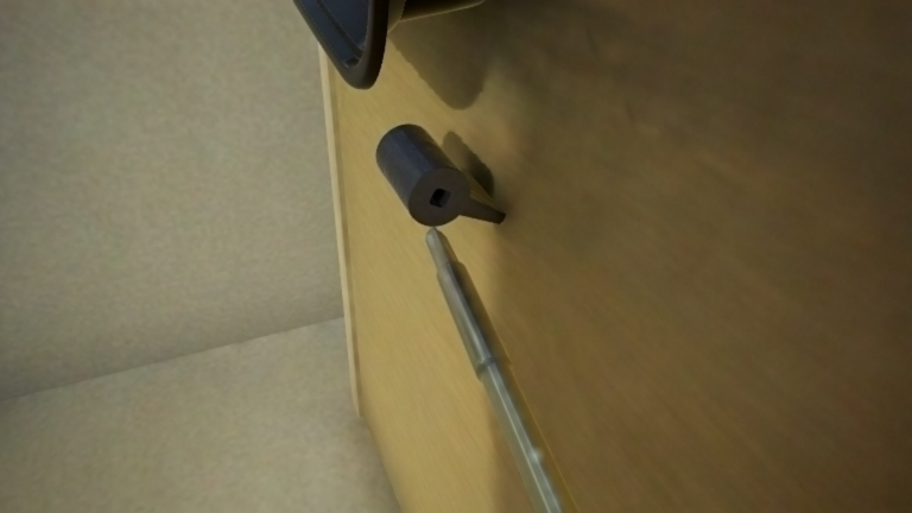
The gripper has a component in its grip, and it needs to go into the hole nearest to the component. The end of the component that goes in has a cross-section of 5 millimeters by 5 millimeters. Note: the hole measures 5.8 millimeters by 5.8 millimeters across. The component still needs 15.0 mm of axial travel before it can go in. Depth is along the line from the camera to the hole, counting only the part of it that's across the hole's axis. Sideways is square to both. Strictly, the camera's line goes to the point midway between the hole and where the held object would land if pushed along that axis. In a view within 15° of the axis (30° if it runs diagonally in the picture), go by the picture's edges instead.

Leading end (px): [431, 228]
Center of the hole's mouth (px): [440, 198]
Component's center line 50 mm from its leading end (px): [484, 348]
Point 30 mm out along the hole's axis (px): [483, 253]
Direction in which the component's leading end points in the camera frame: [-0.26, -0.54, 0.80]
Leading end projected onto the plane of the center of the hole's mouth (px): [412, 202]

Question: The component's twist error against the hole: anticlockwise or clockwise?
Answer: The twist error is clockwise.

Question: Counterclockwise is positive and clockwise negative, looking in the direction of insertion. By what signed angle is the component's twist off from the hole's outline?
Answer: -14°

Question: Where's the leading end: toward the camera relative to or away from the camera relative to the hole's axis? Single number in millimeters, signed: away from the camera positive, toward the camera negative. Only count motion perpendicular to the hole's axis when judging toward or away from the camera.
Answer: -4.7

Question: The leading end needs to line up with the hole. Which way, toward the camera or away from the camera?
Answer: Away

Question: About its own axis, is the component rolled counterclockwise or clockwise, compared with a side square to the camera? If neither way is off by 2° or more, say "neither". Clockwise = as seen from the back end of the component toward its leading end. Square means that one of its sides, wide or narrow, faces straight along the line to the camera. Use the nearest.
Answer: Counterclockwise

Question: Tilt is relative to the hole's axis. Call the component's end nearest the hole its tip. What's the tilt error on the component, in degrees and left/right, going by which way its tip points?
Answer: 6° right

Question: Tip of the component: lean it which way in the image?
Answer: Left

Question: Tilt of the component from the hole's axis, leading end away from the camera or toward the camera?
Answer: Away

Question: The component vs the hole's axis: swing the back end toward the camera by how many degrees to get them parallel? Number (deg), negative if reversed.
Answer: -6
